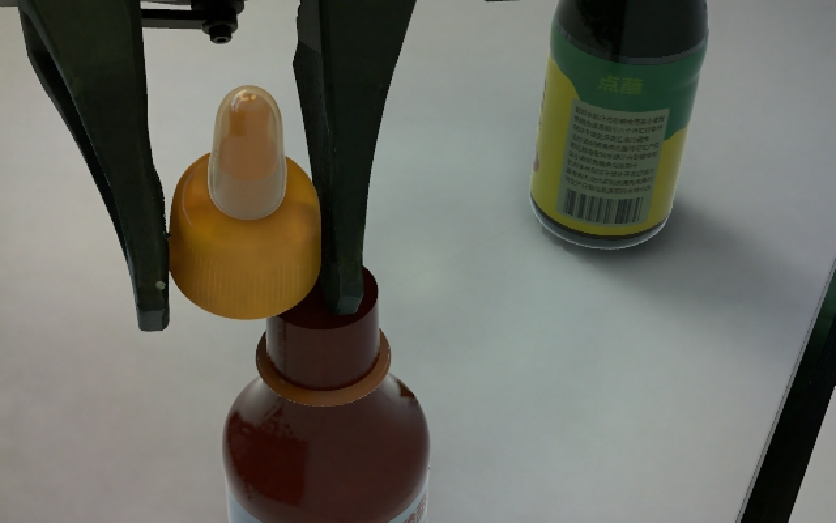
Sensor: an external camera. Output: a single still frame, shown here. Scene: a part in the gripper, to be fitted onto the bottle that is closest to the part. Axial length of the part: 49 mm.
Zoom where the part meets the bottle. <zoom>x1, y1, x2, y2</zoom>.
<zoom>0, 0, 470, 470</zoom>
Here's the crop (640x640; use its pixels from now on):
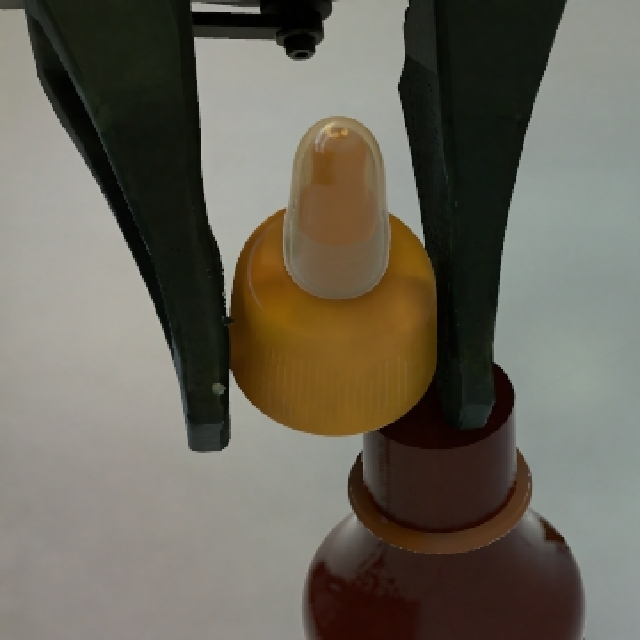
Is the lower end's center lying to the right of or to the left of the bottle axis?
Left
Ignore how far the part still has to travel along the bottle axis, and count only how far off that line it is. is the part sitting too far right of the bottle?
no
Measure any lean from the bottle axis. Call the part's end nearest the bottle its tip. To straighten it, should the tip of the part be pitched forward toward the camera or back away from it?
The tip should be pitched forward toward the camera.
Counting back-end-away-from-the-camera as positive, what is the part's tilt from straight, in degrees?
-14 degrees
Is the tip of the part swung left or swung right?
It's swung left.
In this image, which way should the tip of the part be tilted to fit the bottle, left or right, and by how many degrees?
Right, 4 degrees
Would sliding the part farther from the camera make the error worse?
Yes
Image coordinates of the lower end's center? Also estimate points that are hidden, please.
(333, 350)
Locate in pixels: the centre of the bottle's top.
(438, 396)
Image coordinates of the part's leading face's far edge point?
(333, 268)
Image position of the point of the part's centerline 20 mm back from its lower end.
(337, 272)
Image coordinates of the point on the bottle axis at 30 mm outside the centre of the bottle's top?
(436, 247)
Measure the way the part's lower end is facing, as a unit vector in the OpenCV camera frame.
[-0.13, 0.58, 0.81]
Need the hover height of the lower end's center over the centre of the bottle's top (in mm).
7.6
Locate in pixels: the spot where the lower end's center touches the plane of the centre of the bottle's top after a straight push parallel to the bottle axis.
(335, 386)
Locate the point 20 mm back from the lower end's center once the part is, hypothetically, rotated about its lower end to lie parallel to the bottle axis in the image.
(327, 250)
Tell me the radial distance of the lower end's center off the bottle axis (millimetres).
16.6
